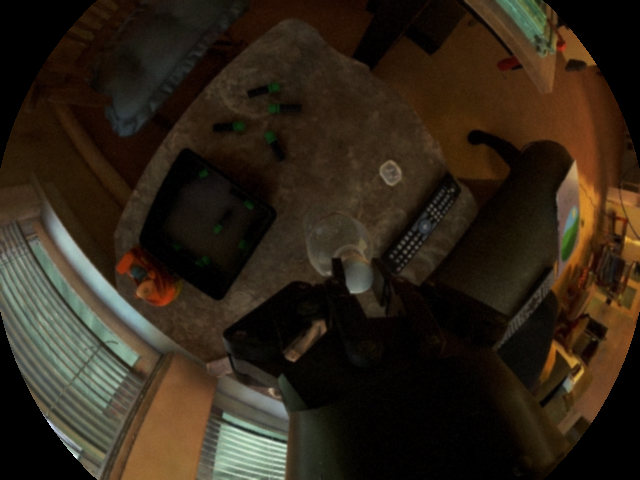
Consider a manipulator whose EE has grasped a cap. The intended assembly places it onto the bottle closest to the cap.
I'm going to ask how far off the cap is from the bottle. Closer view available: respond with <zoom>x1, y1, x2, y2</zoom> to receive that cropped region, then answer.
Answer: <zoom>300, 220, 400, 320</zoom>
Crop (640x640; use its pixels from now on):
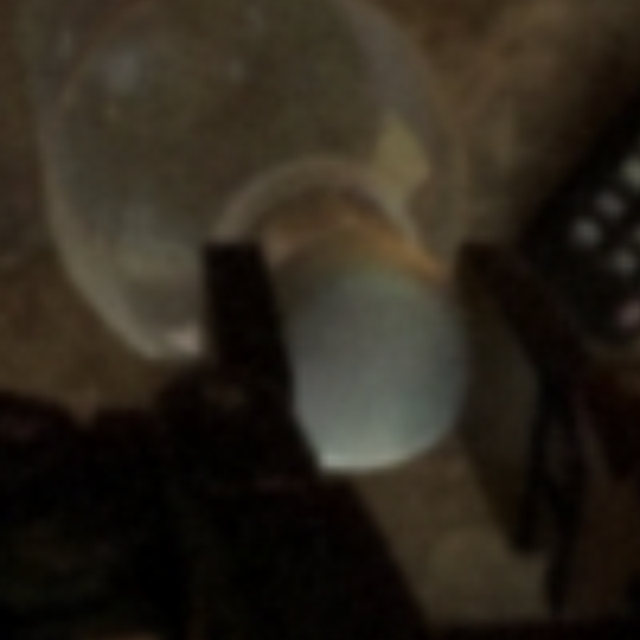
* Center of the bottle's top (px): [341, 301]
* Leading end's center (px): [352, 336]
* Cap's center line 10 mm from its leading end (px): [366, 368]
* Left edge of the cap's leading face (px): [241, 339]
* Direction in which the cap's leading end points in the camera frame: [-0.01, -0.22, 0.98]
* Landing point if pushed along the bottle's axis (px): [346, 327]
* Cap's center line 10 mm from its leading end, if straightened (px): [374, 370]

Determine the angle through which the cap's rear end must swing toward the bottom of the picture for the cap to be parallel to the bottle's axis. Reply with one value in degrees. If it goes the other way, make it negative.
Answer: 2

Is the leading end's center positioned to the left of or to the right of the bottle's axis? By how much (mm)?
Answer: Right, 1 mm

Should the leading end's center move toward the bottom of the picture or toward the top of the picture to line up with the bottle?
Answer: Up

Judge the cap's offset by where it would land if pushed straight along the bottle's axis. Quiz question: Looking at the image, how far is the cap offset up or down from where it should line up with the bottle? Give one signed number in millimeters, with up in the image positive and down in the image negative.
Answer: -3 mm

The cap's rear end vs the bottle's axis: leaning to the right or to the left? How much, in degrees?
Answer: Left, 6 degrees

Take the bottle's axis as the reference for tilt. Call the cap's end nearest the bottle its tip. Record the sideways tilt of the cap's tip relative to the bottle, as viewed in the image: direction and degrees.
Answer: Right, 6°
